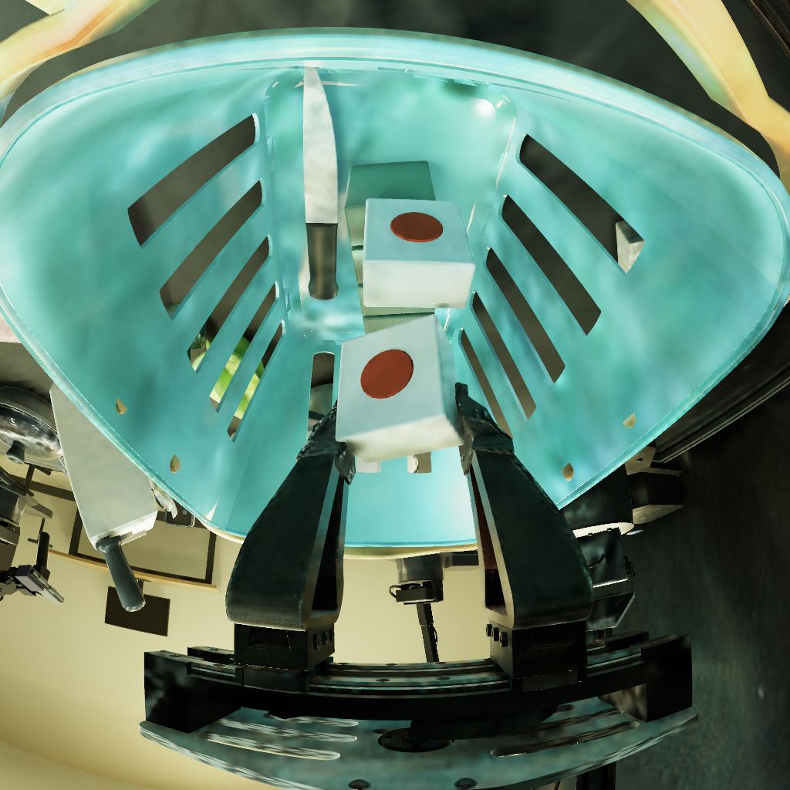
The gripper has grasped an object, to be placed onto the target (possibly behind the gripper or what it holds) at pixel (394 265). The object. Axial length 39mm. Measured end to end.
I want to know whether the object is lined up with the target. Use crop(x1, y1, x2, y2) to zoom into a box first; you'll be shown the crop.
crop(220, 180, 550, 510)
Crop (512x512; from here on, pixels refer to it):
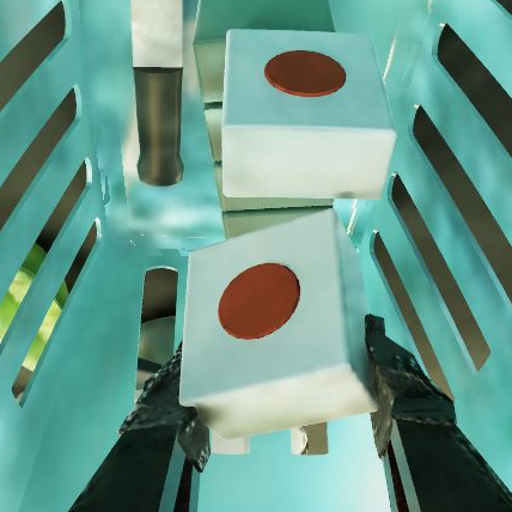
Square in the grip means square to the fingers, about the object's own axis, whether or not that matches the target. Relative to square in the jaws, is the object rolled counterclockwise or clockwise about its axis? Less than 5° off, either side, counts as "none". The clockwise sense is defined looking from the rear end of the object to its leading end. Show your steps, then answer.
Across its leading end, its midline runs from (208, 274) to (349, 234)
Square in the fingers, that would run from (200, 259) to (352, 250)
So it's rolled about 19° counterclockwise
So: Counterclockwise
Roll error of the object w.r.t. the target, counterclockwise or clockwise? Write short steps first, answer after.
Across its leading end, its midline runs from (208, 274) to (349, 234)
Matched to the target, that would run from (200, 258) to (352, 251)
So it's rolled about 20° counterclockwise
So: Counterclockwise
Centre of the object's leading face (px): (276, 254)
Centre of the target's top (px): (271, 132)
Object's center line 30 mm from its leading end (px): (279, 368)
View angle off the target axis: 40°
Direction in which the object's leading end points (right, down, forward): [-0.02, -0.84, 0.54]
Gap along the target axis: 44.3 mm
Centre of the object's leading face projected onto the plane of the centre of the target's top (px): (271, 131)
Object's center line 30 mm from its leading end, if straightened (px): (280, 369)
